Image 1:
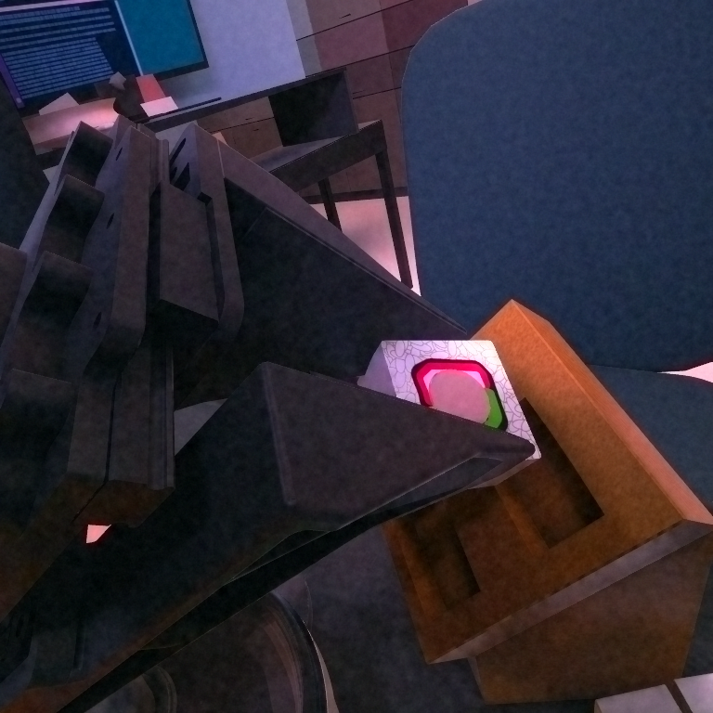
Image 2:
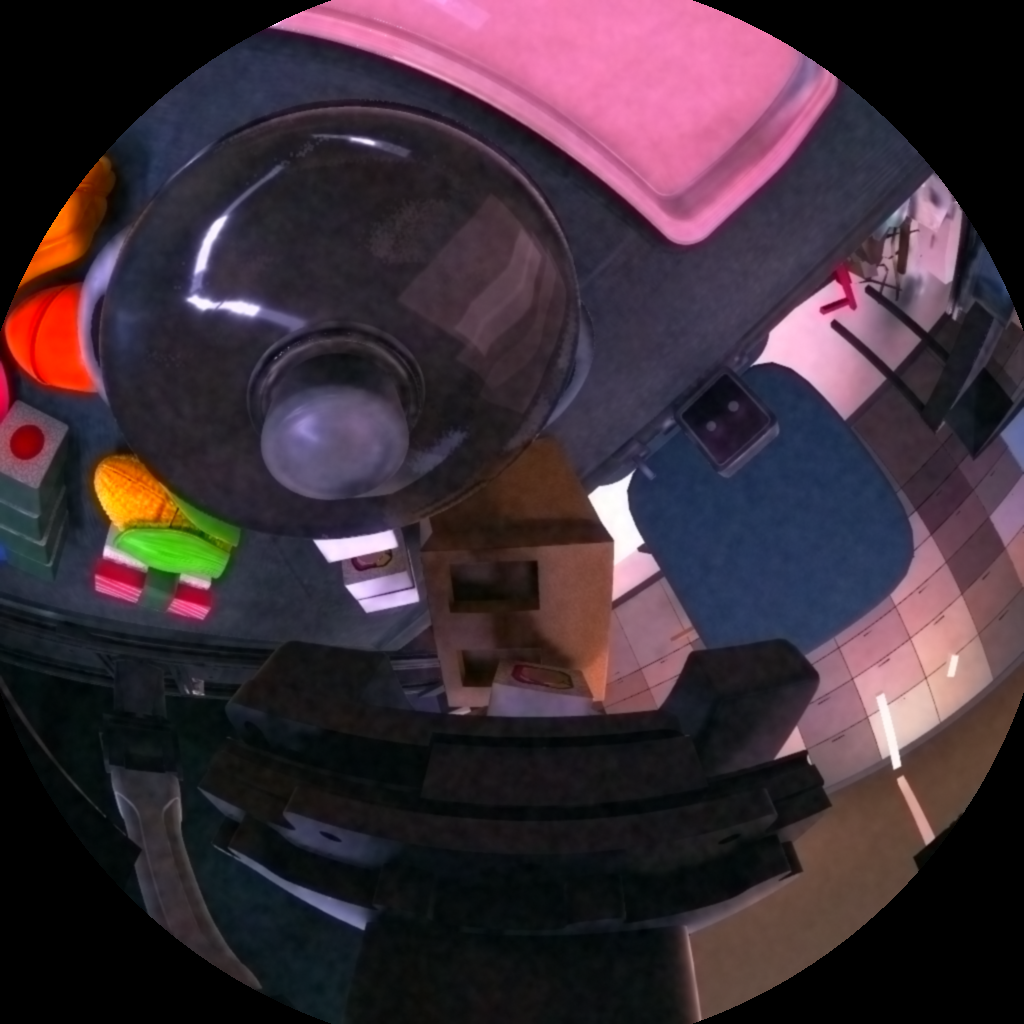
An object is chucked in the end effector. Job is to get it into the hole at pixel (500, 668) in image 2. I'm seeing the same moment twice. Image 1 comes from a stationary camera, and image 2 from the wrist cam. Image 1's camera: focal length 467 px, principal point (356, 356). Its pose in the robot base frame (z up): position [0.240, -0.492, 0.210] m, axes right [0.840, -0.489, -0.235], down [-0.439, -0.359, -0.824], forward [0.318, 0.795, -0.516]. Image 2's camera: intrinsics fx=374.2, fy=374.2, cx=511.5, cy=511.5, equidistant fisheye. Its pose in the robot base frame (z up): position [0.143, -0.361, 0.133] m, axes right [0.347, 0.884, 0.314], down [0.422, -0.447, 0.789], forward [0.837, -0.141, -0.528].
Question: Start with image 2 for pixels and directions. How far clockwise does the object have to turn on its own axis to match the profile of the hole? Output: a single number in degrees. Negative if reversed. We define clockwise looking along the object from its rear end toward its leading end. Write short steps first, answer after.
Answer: Across its leading end, its midline runs from (496, 678) to (576, 691)
Matched to the hole, that would run from (496, 687) to (577, 683)
So it's rolled about 13° clockwise
Final answer: -13

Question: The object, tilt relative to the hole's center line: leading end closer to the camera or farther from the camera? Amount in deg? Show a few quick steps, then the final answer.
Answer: Leading end at (537, 686)
30 mm back along its center line: (537, 710)
If it were straight, that would be at (539, 734)
The difference has a component of 19.7 px closer to the camera
At about 1.69 px/mm, that's 19.7 / 1.69 = 11.7 mm
Its rear end leans asin(11.7 / 30) = 23° that way, so its leading end points farther from the camera
Final answer: farther, 23°

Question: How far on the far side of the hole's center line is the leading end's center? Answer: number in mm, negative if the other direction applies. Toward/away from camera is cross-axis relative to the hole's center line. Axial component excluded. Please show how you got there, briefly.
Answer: Image 2: leading end at (537, 686), hole at (500, 668)
Image 1: leading end at (494, 412), hole at (529, 472)
Let g be the gap along the axis, d the offset away from image 2's camera, and s the offset to the right in image 2
s ≈ 17.0 mm
In image 2 it looks 7.0 mm out along the axis: 0.63 g + 0.77 d - 0.06 s = 7.0
In image 1 it looks 12.0 mm out along the axis: 0.51 g - 0.65 d + 0.56 s = 12.0
Solving: g = 8.9 mm, d = 3.2 mm
Final answer: 3.2

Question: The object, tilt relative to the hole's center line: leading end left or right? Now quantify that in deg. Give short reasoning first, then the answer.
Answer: Leading end at (537, 686)
30 mm back along its center line: (537, 710)
If it were straight, that would be at (539, 734)
The difference has a component of 2.6 px left
At about 2.63 px/mm, that's 2.6 / 2.63 = 1.0 mm
Its rear end leans asin(1.0 / 30) = 2° that way, so its leading end points right
Final answer: right, 2°

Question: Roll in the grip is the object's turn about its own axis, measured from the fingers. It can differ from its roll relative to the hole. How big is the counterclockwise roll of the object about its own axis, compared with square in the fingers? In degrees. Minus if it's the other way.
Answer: -10
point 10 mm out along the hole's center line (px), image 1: (509, 468)
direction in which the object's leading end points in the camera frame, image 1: [0.93, -0.01, 0.37]
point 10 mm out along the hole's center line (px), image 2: (499, 682)
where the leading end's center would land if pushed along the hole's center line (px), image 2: (536, 674)
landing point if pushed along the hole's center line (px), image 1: (511, 417)

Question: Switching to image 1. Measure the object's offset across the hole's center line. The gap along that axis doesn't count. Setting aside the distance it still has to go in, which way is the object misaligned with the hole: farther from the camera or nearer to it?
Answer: Farther

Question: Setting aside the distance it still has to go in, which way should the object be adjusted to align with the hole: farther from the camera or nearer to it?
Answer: Nearer
